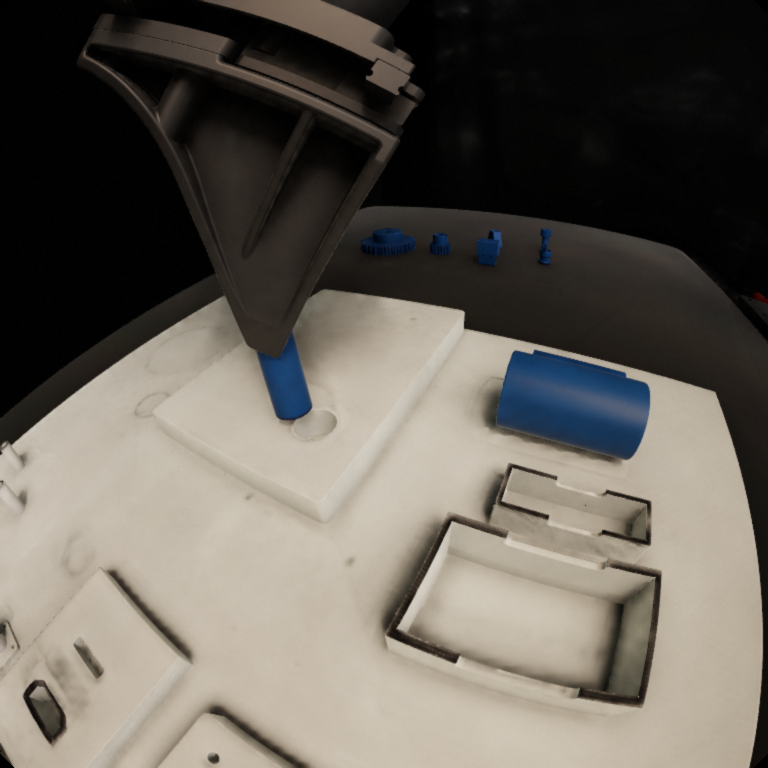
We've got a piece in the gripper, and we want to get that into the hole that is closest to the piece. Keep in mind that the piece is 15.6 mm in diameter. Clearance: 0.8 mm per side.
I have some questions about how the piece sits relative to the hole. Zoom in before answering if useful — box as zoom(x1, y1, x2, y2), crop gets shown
zoom(200, 320, 350, 470)
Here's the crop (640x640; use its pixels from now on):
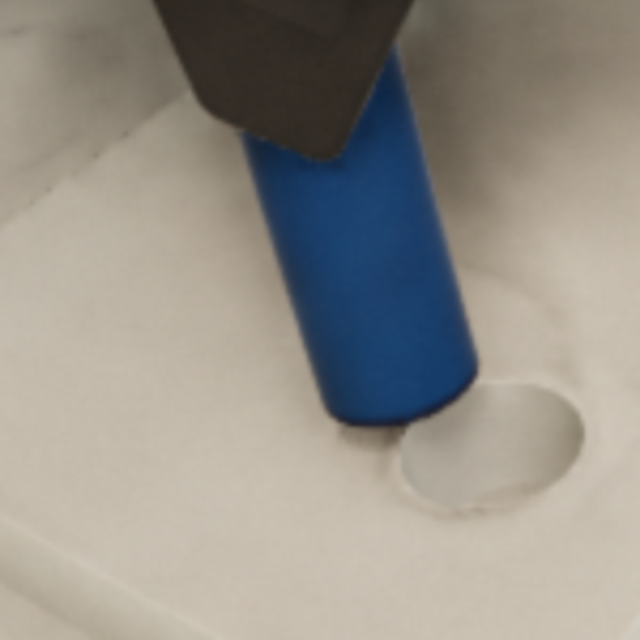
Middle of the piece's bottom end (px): [401, 385]
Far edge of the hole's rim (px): [474, 385]
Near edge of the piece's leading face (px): [410, 426]
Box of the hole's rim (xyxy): [400, 381, 583, 507]
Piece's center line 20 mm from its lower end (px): [346, 196]
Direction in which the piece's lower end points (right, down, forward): [0.13, 0.87, 0.48]
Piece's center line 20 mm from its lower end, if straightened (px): [356, 210]
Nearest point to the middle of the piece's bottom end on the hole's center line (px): [485, 421]
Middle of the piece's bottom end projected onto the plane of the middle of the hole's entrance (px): [407, 405]
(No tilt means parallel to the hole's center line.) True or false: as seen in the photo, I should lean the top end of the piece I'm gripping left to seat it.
False
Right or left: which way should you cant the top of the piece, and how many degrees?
Right, 1.7 degrees
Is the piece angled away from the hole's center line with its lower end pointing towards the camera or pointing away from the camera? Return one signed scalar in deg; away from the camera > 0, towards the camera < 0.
-8.6
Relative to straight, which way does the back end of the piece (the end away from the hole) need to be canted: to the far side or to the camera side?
Camera side
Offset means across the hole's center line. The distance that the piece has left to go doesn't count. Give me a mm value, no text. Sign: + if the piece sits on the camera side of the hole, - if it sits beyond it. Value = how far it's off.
-8
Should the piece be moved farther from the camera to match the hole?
No
